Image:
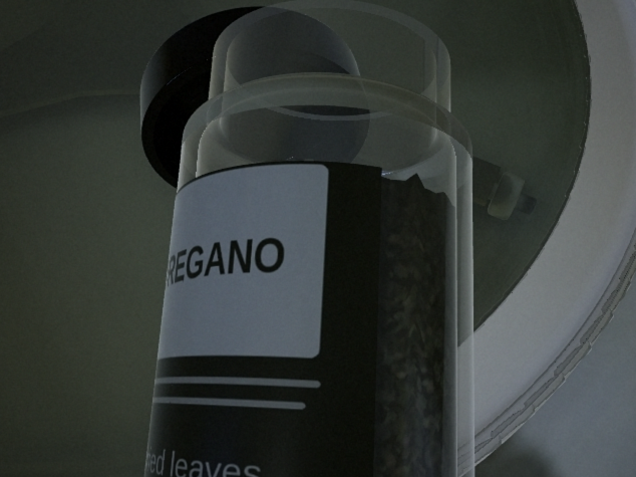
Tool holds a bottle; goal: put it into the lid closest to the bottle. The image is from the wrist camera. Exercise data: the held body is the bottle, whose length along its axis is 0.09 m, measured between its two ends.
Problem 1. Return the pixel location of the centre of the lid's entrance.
(258, 138)

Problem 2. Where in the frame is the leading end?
(331, 69)

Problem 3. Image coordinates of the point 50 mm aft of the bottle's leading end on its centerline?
(314, 390)

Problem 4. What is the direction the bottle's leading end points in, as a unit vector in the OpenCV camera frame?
[0.05, -0.96, 0.26]

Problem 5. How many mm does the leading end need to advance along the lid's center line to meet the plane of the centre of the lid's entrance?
9.2 mm

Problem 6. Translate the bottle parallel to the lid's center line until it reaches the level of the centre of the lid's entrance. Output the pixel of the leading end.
(321, 31)

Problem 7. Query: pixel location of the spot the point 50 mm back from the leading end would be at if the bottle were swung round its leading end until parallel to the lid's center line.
(406, 360)

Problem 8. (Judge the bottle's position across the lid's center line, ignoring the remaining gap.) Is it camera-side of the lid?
Yes.

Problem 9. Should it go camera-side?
No.

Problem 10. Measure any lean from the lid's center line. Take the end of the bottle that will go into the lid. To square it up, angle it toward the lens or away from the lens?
Away from the lens

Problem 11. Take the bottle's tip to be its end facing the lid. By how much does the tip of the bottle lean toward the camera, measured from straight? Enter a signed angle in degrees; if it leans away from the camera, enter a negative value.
16.5°

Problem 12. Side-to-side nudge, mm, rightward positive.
-14.8 mm

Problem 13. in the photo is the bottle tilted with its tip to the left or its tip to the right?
right

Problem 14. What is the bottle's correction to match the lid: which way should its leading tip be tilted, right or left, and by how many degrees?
Left, 14.1 degrees
